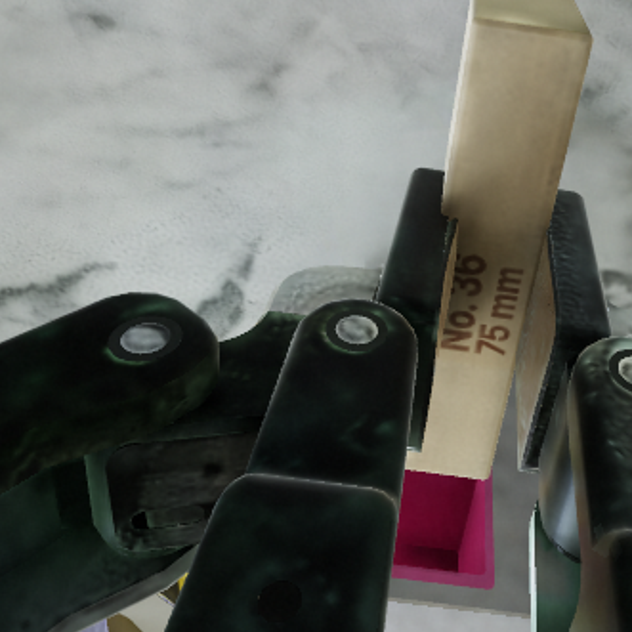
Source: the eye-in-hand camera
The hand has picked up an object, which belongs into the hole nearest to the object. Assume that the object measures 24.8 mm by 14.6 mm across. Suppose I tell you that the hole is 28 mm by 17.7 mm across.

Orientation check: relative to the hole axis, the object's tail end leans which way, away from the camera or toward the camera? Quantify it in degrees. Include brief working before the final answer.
If it were straight, the object would be seen about 44° from end-on
It's seen about 45° from end-on
Its tail end leans 45 - 44 = 1° away from the camera, so its leading end points toward the camera
Answer: away, 1°
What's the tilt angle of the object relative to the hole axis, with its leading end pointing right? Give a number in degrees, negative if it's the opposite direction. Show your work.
Leading end at (447, 420)
50 mm back along its center line: (495, 170)
If it were straight, that would be at (500, 175)
The difference has a component of 5.7 px left
At about 6.88 px/mm, that's 5.7 / 6.88 = 0.8 mm
Its tail end leans asin(0.8 / 50) = 1° that way, so its leading end points right
Answer: 1
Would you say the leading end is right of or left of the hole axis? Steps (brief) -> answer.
Leading end at (447, 420), hole at (440, 502)
Gap along the axis ≈ 24.4 mm
Pushed straight in, it lands at (428, 509)
Its miss has a component of 10.3 px left
Scale that way ≈ 5.14 px/mm
Offset = 10.3 / 5.14 = 2.0 mm
Answer: left
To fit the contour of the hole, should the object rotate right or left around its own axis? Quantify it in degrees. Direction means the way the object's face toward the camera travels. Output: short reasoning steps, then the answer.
Across its leading end, its midline runs from (407, 414) to (488, 425)
Matched to the hole, that would run from (407, 415) to (488, 425)
So it's rolled about 1° left
Answer: right, 1°
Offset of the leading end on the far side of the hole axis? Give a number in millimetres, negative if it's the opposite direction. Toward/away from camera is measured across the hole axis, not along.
-2.2
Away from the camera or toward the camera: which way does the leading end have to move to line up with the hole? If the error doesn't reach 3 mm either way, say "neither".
neither
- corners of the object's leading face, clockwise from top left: (413, 367), (487, 377), (488, 483), (400, 471)
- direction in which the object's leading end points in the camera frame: [-0.14, 0.88, 0.45]
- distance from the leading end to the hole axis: 3.0 mm
